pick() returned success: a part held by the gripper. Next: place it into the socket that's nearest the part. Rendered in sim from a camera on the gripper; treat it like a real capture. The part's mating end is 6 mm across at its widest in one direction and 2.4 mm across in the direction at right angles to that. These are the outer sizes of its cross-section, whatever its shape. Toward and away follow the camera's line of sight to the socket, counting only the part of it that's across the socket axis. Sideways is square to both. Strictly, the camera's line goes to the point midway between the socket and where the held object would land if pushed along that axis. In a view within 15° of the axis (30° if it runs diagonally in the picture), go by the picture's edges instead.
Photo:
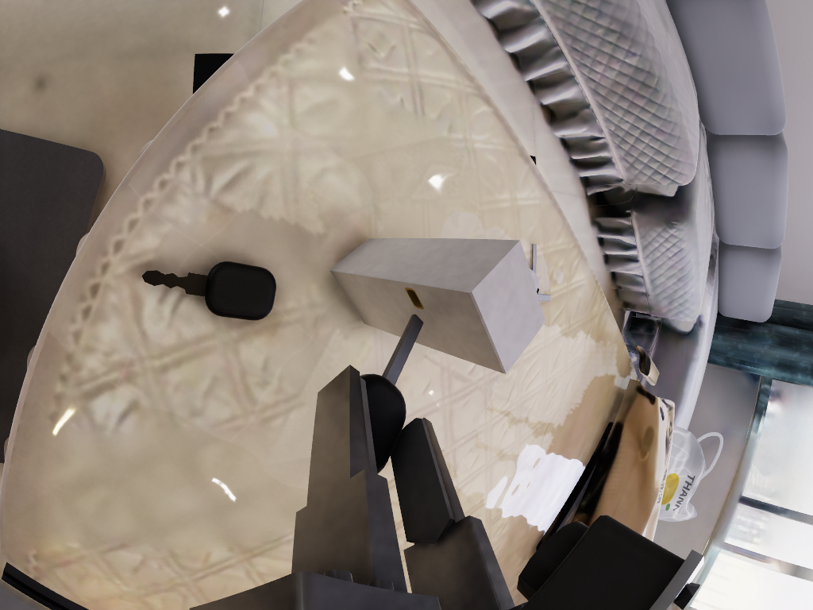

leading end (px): [418, 318]
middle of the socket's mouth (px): [414, 298]
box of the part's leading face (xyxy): [412, 313, 424, 323]
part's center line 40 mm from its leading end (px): [376, 406]
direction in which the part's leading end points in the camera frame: [0.38, -0.74, 0.56]
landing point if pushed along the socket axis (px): [426, 309]

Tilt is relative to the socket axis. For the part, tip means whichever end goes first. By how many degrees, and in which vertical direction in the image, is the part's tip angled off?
17° up

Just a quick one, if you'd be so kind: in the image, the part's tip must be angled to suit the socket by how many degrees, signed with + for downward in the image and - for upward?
+17°

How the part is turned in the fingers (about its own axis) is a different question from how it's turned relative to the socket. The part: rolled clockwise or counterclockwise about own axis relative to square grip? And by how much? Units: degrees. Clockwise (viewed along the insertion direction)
Can't tell exactly from this view: probably between 15° clockwise and 16° counterclockwise. A closer look or another angle would help.

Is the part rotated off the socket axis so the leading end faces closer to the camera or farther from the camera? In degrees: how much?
farther, 12°

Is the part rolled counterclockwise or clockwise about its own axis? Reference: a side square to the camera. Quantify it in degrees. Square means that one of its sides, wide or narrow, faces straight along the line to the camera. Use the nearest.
Can't tell exactly from this view: somewhere between 54° clockwise and 23° clockwise. A closer look or another angle would help.

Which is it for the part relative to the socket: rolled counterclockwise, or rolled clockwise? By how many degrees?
Unclear from this view: somewhere between 8° clockwise and 23° counterclockwise. I'd look again from closer, or from another side.
